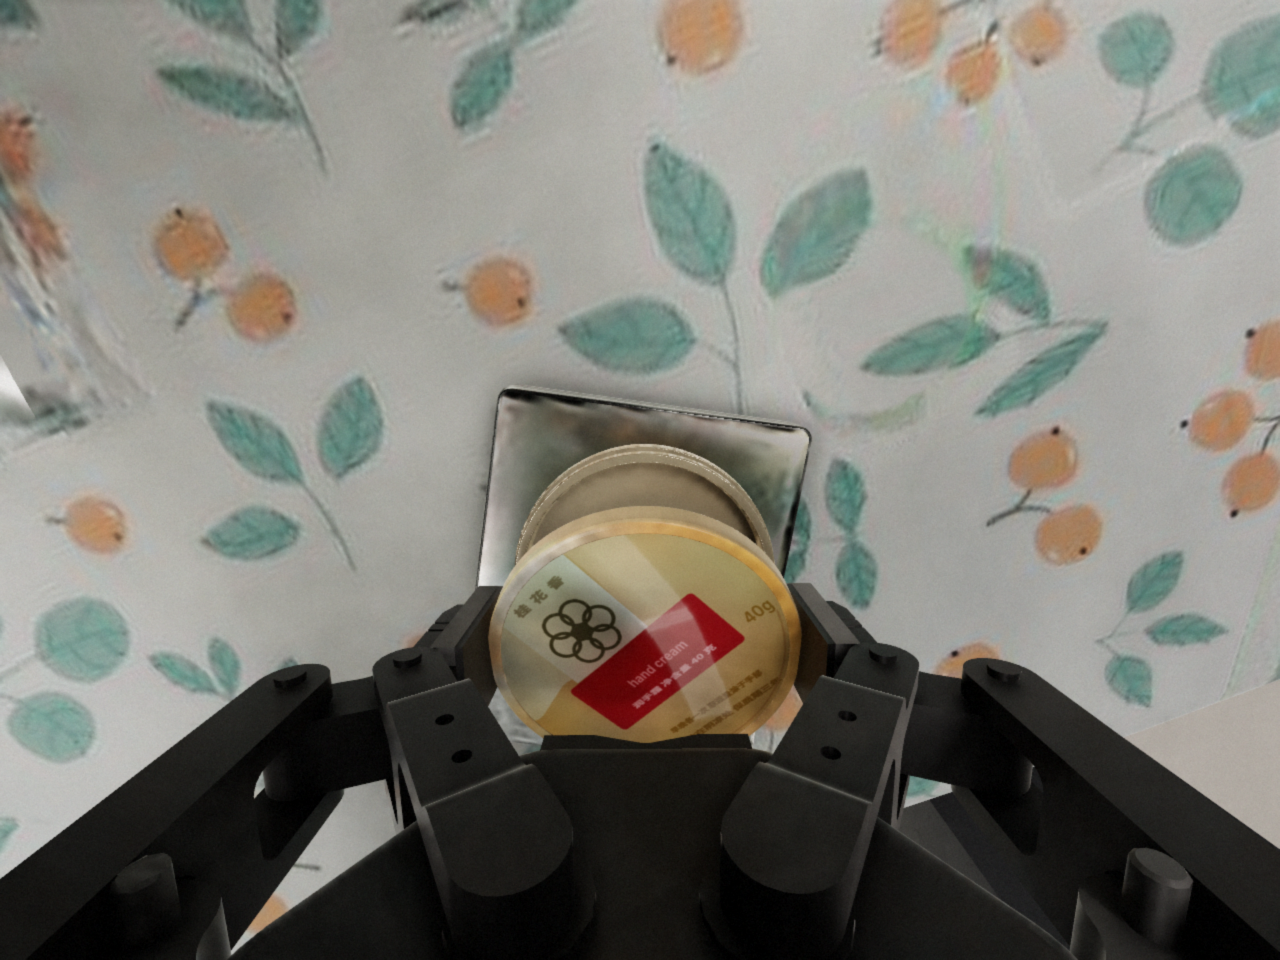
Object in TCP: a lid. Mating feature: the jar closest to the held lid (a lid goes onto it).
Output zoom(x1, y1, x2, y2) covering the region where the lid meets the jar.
zoom(390, 360, 910, 880)
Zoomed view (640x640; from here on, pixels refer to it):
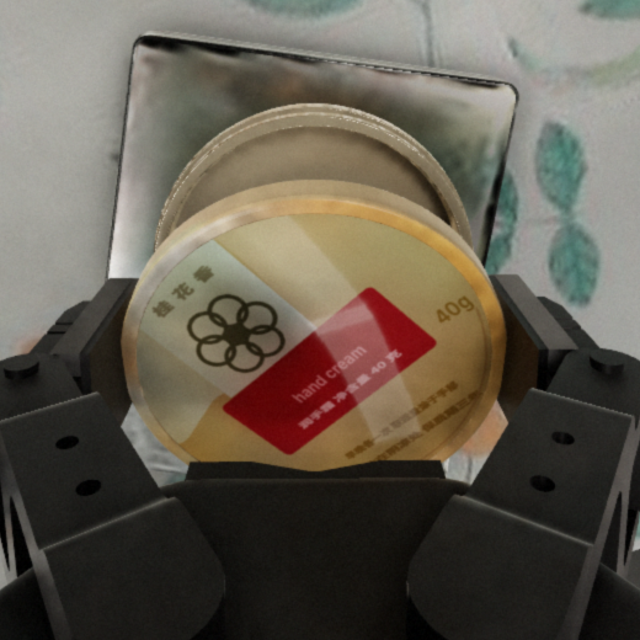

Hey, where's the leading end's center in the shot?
(313, 343)

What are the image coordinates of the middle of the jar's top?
(314, 275)

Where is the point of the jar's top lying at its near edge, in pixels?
(308, 113)

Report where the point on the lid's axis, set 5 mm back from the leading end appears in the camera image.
(314, 360)

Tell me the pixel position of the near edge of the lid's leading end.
(307, 178)

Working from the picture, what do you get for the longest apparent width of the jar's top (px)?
324

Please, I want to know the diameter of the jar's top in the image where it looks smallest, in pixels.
306

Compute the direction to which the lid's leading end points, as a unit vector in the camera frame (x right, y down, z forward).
[0.00, -0.41, 0.91]

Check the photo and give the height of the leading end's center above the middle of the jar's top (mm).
14.4

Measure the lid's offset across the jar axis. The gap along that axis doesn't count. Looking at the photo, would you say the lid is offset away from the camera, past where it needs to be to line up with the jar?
Yes

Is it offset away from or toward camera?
Away

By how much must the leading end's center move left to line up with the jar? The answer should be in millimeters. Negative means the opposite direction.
-0.6

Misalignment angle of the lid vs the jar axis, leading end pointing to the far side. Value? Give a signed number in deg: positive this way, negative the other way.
-15

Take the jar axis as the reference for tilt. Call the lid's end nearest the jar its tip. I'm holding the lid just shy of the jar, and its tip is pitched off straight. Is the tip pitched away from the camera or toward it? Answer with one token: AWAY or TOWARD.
TOWARD
